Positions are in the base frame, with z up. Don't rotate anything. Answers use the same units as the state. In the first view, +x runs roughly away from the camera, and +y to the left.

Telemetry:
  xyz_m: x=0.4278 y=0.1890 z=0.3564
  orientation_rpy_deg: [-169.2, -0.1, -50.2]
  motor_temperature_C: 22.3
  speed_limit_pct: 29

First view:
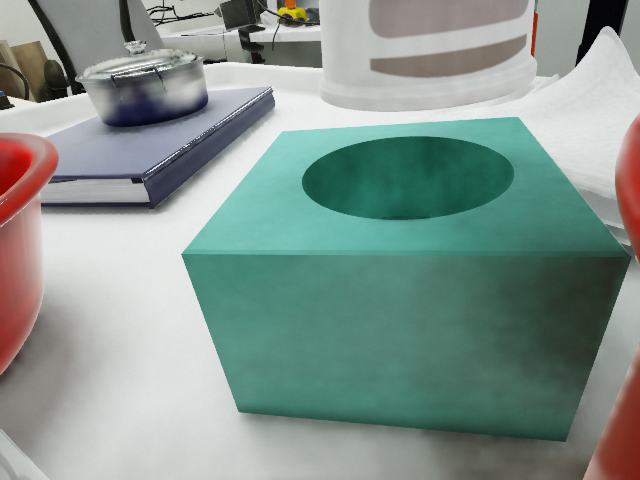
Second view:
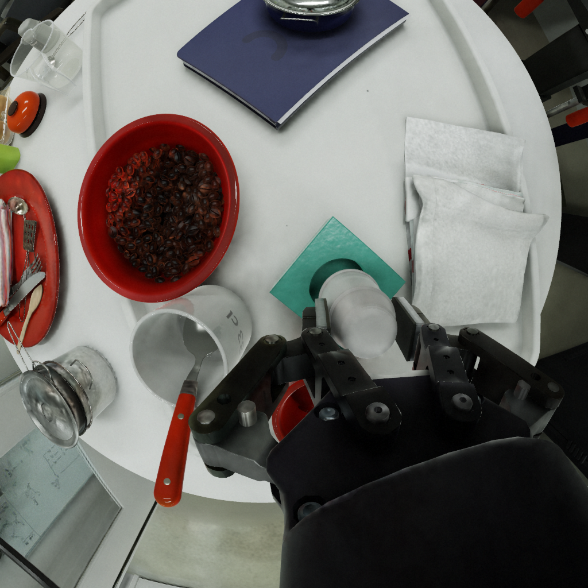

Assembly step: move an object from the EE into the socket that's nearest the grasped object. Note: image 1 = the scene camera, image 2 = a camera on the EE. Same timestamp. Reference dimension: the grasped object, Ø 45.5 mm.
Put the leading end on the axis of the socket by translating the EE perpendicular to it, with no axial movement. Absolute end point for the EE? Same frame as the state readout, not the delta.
x=0.4279 y=0.1931 z=0.3564

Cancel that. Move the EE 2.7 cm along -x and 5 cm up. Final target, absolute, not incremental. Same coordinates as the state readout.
x=0.4008 y=0.1890 z=0.4064

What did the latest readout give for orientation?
[-169.2, -0.1, -50.2]
